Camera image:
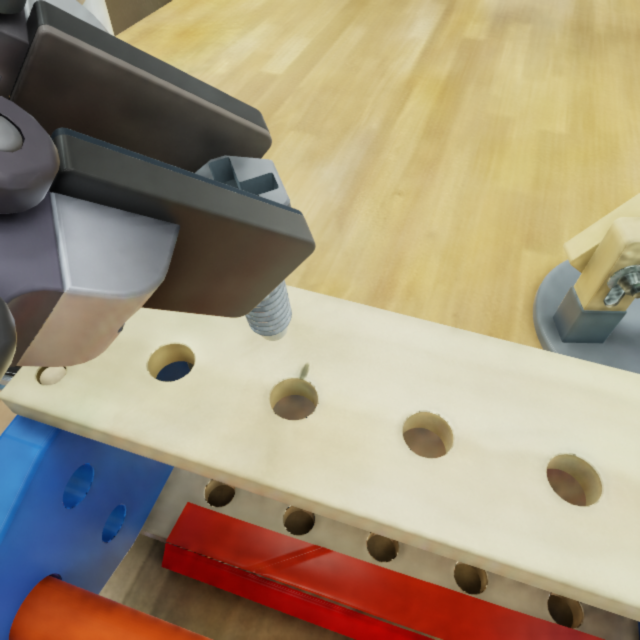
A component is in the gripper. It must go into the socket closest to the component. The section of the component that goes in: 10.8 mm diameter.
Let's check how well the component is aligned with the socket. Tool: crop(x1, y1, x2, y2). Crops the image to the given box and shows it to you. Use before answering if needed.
crop(110, 220, 350, 460)
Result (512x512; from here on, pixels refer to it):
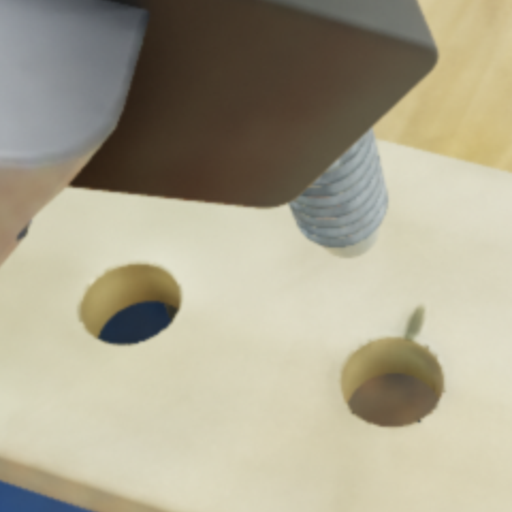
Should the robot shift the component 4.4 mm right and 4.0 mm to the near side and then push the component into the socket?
No. Tilt the component's top 6° right and 12° to the far side, pivoting on its lower end. Then make that move, and guide it straight in.
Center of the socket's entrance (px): (392, 380)
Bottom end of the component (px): (349, 232)
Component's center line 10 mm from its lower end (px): (337, 194)
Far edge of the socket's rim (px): (389, 336)
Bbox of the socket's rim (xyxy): [340, 336, 443, 426]
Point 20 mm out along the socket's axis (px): (389, 297)
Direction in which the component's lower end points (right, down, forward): [0.05, 0.45, 0.89]
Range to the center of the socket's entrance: 14.8 cm
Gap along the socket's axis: 28.5 mm
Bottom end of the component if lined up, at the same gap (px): (388, 256)
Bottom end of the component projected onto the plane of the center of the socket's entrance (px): (359, 357)
